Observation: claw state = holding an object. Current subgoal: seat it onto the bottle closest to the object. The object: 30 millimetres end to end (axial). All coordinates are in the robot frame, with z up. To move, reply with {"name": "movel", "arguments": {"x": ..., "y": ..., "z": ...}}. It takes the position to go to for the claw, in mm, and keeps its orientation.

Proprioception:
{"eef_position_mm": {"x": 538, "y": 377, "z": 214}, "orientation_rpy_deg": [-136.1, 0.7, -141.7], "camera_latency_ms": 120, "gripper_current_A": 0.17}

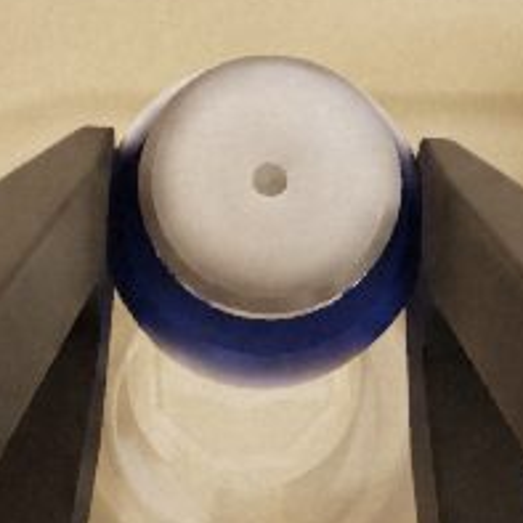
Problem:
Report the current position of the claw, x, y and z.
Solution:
{"x": 538, "y": 377, "z": 214}

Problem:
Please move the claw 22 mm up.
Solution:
{"name": "movel", "arguments": {"x": 538, "y": 377, "z": 236}}
